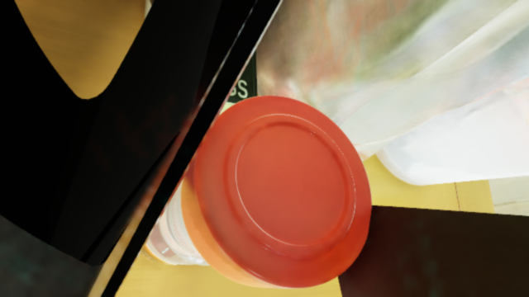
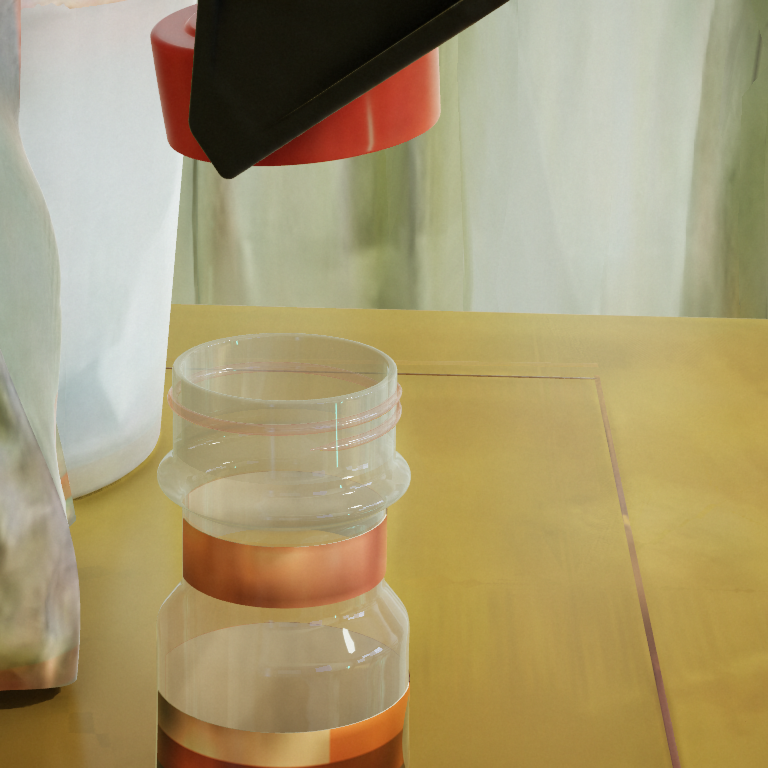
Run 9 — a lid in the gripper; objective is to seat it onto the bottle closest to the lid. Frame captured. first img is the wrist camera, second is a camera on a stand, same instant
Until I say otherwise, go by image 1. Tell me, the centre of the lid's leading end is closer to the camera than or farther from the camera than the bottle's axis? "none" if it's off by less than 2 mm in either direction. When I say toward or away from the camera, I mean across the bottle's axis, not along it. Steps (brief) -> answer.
Image 1: leading end at (261, 200), bottle at (227, 208)
Image 2: leading end at (304, 125), bottle at (285, 365)
Let g be the gap along the axis, d the offset away from image 1's camera, and s the offset downward in image 1
s ≈ 0.8 mm
In image 1 it looks 11.1 mm out along the axis: 0.4 g + 0.92 d - 0.01 s = 11.1
In image 2 it looks 44.6 mm out along the axis: 0.95 g + 0.3 d + 0.08 s = 44.6
Solving: g = 49.9 mm, d = -9.6 mm
Answer: closer
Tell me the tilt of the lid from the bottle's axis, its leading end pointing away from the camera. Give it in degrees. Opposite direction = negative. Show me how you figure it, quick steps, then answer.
Leading end at (261, 200)
20 mm back along its center line: (293, 181)
If it were straight, that would be at (297, 190)
The difference has a component of 1.5 px closer to the camera
At about 3.08 px/mm, that's 1.5 / 3.08 = 0.5 mm
Its back end leans asin(0.5 / 20) = 1° that way, so its leading end points farther from the camera
Answer: 1
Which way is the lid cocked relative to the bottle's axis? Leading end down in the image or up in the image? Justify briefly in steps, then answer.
Leading end at (261, 200)
20 mm back along its center line: (293, 181)
If it were straight, that would be at (297, 190)
The difference has a component of 9.2 px up in the image
At about 3.79 px/mm, that's 9.2 / 3.79 = 2.4 mm
Its back end leans asin(2.4 / 20) = 7° that way, so its leading end points down in the image
Answer: down
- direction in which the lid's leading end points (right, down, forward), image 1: [-0.42, 0.37, 0.83]
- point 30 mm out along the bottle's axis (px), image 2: (286, 217)
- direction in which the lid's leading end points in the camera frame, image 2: [0.09, 0.92, 0.37]
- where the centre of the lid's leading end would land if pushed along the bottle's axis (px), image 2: (301, 380)
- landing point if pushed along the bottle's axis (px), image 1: (207, 215)
